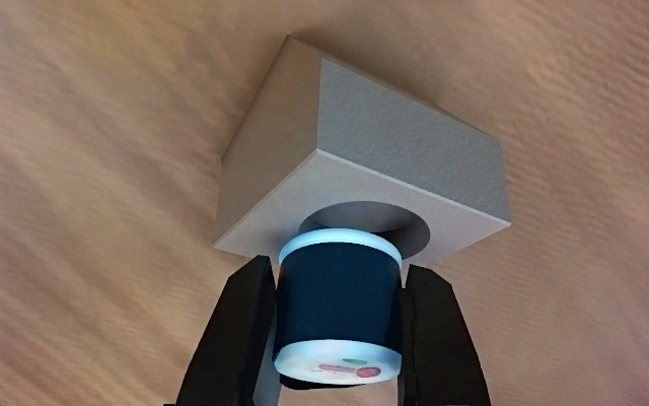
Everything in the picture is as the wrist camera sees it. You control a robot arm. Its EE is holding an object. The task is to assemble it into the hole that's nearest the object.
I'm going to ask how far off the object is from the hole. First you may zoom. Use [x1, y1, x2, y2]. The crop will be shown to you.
[200, 136, 470, 406]
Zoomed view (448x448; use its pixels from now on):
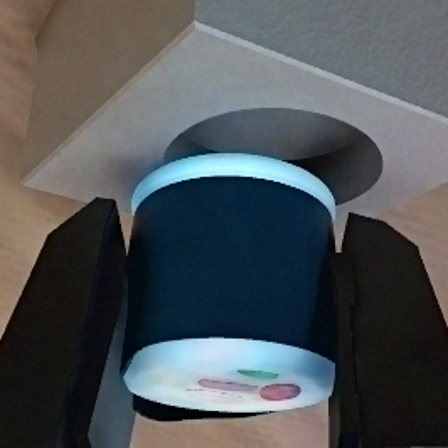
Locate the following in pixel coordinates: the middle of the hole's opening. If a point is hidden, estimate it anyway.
x=273, y=166
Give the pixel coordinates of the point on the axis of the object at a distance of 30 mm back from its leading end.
x=229, y=391
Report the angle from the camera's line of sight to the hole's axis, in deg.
64°
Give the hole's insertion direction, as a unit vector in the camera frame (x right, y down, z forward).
[0.04, -0.87, 0.49]
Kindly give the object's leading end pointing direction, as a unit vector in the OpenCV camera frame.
[0.04, -0.87, 0.49]
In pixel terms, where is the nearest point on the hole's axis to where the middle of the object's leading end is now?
x=273, y=181
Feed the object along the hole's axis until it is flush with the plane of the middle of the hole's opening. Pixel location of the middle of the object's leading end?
x=234, y=183
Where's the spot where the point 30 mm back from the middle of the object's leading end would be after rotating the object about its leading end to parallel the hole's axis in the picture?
x=229, y=391
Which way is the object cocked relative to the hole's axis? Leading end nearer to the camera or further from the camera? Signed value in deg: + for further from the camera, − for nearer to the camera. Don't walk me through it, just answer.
0
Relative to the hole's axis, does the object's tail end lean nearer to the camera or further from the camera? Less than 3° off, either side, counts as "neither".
neither
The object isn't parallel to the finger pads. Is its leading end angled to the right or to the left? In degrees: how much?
Right, 1°
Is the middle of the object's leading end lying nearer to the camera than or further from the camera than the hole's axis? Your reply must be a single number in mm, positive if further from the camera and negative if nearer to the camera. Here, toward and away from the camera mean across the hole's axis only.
6.3
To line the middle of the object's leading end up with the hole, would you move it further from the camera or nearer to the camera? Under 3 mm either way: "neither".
Nearer
